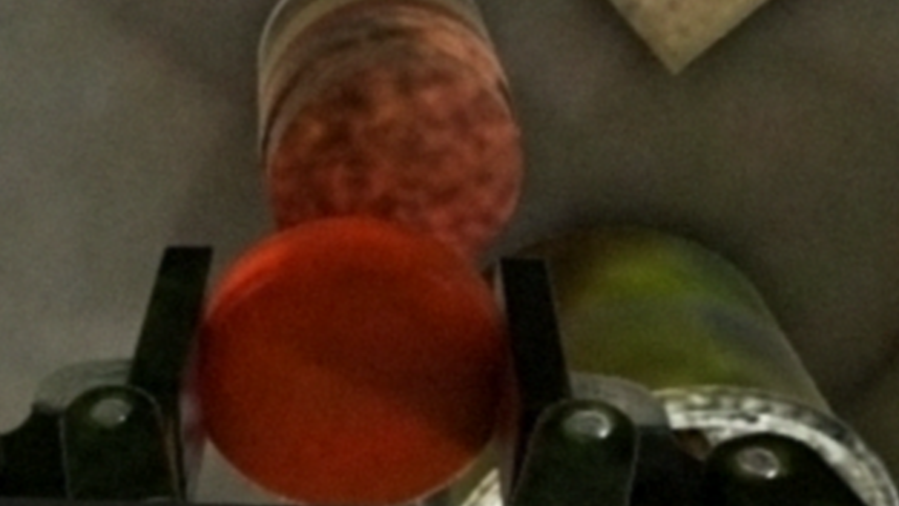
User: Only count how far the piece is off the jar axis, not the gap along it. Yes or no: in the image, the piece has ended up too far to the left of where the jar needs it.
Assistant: Yes

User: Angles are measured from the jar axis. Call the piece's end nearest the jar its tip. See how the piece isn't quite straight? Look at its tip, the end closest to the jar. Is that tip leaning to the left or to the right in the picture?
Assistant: Right

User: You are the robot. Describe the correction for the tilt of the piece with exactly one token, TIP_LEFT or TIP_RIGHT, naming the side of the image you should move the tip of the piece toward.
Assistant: TIP_LEFT

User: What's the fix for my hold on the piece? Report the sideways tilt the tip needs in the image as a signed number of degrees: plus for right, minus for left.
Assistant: -7°

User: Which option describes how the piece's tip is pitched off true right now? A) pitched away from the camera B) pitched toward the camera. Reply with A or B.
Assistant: A

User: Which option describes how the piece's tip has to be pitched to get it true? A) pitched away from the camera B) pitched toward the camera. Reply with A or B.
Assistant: B

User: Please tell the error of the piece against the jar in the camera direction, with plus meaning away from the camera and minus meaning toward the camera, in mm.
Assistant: +8.1 mm

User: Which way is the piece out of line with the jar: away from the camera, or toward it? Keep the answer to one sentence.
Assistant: It is out of line away from the camera.

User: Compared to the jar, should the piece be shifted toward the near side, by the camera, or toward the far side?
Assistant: Toward the near side, 8.1 mm.
